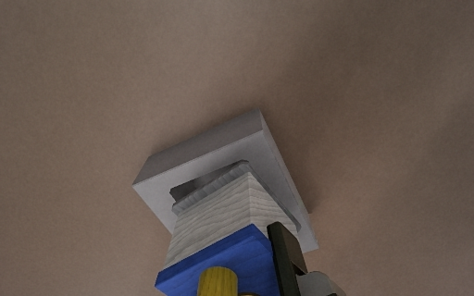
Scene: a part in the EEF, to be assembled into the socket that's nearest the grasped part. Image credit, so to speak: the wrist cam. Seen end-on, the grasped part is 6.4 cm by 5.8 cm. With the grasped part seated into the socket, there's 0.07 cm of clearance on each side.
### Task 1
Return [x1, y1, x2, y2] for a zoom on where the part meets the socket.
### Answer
[90, 6, 380, 296]
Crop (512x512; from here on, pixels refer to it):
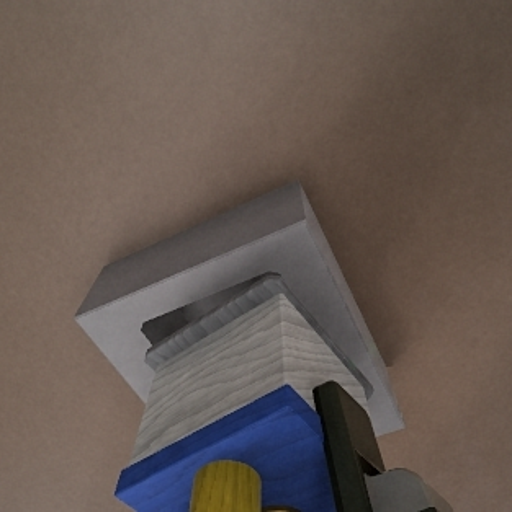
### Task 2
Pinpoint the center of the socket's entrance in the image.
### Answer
[243, 358]
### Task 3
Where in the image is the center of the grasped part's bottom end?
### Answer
[261, 370]
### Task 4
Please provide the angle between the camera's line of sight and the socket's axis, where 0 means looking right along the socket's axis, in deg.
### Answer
42
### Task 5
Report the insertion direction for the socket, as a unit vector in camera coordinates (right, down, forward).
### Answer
[0.01, -0.48, 0.88]
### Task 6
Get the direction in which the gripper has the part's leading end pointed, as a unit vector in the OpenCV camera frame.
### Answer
[0.01, -0.48, 0.87]
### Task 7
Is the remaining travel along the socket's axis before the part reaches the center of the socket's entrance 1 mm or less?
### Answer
no
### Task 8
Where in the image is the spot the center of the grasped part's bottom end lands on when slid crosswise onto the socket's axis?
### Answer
[242, 388]
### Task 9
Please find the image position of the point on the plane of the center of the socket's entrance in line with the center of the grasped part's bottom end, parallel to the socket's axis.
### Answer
[261, 341]
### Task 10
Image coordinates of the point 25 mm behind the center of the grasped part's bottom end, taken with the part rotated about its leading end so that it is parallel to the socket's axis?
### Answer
[260, 426]
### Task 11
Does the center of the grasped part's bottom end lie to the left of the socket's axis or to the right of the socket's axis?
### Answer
right
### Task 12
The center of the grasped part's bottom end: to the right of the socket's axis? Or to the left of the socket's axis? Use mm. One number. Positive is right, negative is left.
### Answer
7
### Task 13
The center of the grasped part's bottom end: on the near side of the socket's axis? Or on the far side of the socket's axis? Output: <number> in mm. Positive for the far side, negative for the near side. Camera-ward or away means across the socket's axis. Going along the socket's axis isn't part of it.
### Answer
-9
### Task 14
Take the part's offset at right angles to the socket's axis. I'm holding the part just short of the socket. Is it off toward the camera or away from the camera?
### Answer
It's off toward the camera.
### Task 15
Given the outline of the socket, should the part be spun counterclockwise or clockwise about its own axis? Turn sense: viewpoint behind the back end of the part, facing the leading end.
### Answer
clockwise
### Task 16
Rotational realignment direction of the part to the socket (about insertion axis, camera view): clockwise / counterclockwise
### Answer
clockwise
